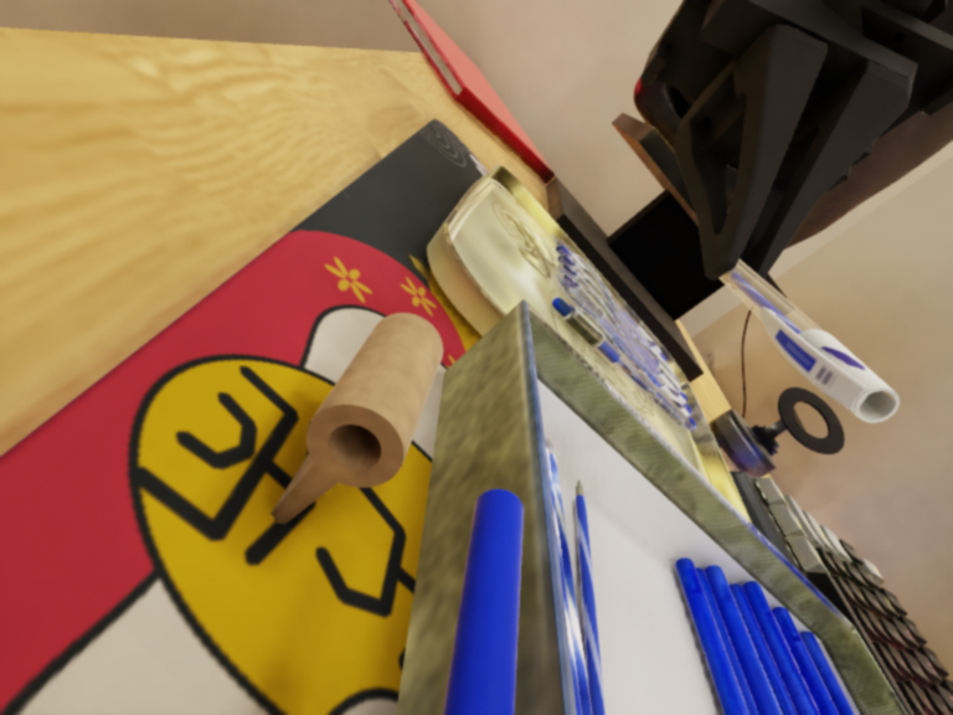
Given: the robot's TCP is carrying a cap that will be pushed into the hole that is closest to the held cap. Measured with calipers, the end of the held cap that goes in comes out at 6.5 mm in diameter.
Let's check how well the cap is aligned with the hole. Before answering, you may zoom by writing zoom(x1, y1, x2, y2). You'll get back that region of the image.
zoom(170, 215, 670, 715)
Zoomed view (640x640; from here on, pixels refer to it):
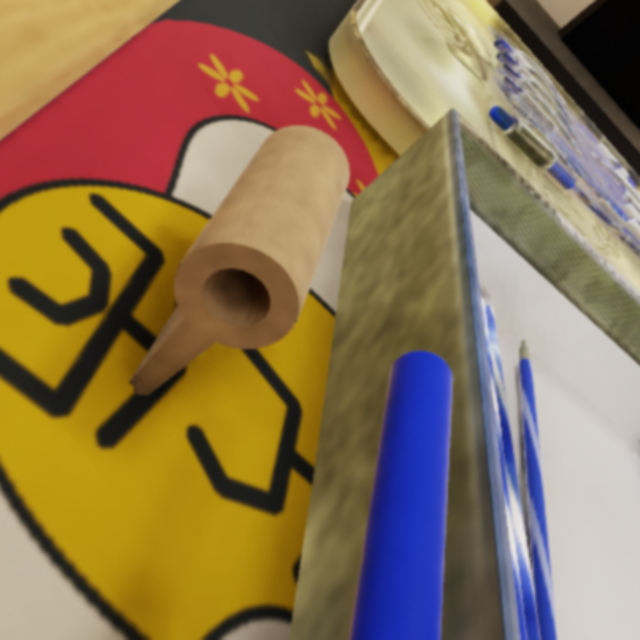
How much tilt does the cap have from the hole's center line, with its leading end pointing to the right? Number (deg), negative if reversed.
-1
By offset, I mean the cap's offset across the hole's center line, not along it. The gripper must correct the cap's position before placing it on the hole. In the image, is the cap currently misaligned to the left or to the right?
To the right
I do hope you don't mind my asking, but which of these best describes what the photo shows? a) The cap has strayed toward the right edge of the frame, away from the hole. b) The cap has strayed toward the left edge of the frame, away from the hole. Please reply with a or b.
a
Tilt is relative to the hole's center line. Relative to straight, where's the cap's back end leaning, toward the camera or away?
It's leaning away from the camera.
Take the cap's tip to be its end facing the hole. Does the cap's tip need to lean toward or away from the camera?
It needs to lean away from the camera.
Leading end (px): [421, 372]
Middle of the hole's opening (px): [236, 298]
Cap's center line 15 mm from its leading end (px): [408, 496]
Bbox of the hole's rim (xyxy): [202, 268, 270, 326]
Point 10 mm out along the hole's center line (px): [206, 354]
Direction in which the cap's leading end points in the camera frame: [0.11, -0.48, 0.87]
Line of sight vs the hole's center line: 40 deg
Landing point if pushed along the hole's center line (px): [426, 329]
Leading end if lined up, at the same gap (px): [215, 338]
